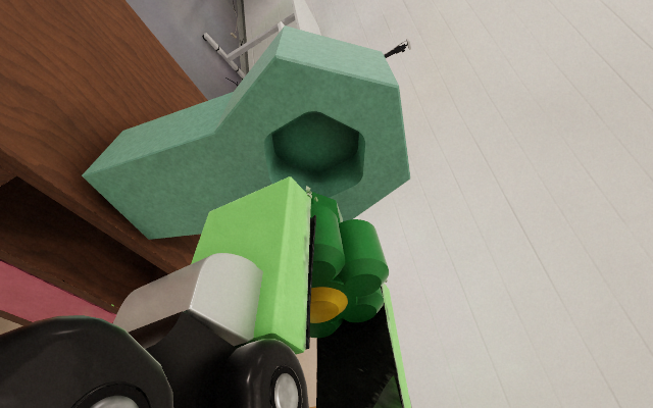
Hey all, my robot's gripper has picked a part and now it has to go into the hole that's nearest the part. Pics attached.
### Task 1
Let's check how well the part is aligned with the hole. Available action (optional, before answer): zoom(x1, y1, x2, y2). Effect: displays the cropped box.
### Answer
zoom(170, 20, 530, 380)
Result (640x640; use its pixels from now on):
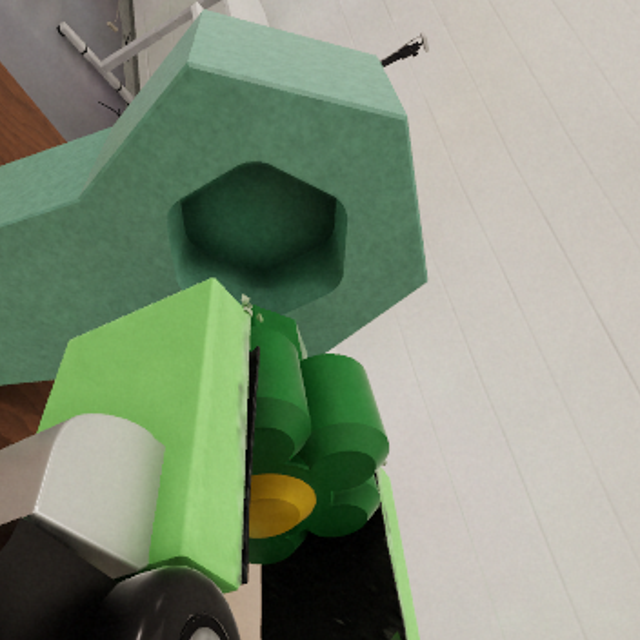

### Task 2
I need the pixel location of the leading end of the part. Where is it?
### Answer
x=248, y=350

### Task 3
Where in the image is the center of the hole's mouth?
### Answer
x=258, y=250

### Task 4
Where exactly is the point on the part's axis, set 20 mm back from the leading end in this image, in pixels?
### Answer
x=256, y=437

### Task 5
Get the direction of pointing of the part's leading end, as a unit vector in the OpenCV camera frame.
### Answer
[-0.10, -0.64, 0.76]

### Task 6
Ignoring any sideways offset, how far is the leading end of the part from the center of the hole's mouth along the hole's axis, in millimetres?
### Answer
30.9 mm

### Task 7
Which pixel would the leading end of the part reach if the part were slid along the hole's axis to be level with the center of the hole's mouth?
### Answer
x=250, y=252

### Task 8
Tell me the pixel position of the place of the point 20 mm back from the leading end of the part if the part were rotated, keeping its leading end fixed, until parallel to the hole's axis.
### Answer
x=246, y=440

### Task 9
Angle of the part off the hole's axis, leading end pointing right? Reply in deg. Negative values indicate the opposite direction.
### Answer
-4

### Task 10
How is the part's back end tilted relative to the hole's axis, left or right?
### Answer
right

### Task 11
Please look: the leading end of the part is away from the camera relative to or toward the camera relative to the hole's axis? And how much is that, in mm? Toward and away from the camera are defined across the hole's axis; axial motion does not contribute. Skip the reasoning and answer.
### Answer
0.5 mm away

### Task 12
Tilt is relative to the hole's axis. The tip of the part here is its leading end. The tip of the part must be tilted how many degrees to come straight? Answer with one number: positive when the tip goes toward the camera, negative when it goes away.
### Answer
+3°

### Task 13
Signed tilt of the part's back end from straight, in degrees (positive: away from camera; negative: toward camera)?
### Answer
-3°
